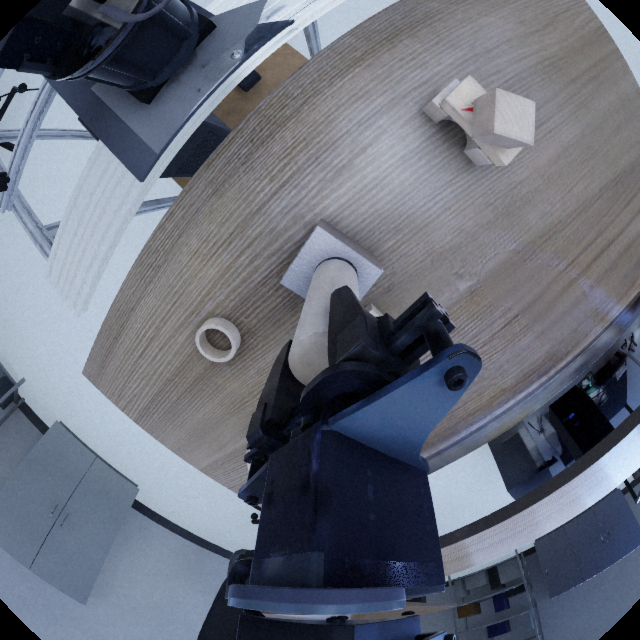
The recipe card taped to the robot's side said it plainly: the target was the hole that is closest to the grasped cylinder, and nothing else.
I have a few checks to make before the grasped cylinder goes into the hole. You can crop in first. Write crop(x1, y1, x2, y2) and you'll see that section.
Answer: crop(230, 260, 390, 420)
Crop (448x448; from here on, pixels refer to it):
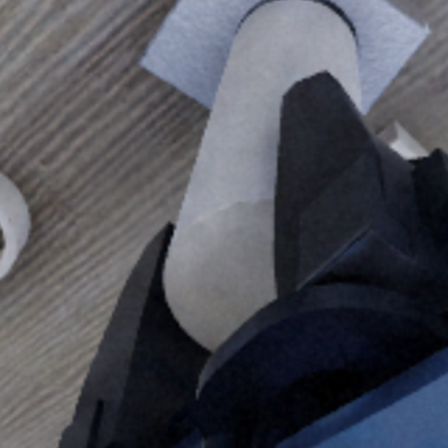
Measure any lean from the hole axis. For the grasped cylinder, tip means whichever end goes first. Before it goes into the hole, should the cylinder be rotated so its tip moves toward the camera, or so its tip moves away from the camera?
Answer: It should be rotated so its tip moves away from the camera.
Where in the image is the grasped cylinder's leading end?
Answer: (294, 57)
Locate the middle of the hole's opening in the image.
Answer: (295, 53)
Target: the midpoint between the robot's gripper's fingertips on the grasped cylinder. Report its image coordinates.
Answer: (273, 201)
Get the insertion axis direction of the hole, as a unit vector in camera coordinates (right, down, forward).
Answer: [0.07, -0.44, 0.90]
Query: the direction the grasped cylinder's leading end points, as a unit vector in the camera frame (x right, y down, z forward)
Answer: [0.09, -0.48, 0.87]
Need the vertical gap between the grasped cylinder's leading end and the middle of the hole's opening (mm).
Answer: 3.1
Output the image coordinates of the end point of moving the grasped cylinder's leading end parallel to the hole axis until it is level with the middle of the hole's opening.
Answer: (294, 53)
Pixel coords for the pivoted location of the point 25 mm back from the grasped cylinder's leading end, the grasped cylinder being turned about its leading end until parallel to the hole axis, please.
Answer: (292, 95)
